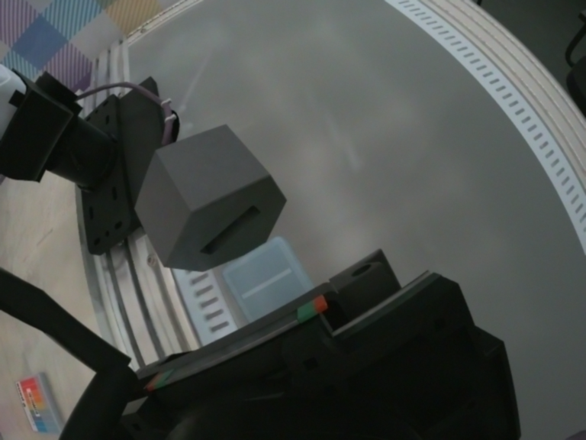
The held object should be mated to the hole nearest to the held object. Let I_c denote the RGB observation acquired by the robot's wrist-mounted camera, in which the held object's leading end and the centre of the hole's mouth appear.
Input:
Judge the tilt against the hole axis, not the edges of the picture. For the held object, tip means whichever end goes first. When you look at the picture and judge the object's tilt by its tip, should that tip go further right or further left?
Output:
The tip should go further left.

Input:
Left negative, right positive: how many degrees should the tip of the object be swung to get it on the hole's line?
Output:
-8°

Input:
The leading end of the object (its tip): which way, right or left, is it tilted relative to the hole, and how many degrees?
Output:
Right, 8°

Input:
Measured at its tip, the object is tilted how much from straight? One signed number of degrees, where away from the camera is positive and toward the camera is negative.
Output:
-8°

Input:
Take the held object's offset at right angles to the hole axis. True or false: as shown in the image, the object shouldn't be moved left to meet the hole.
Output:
False
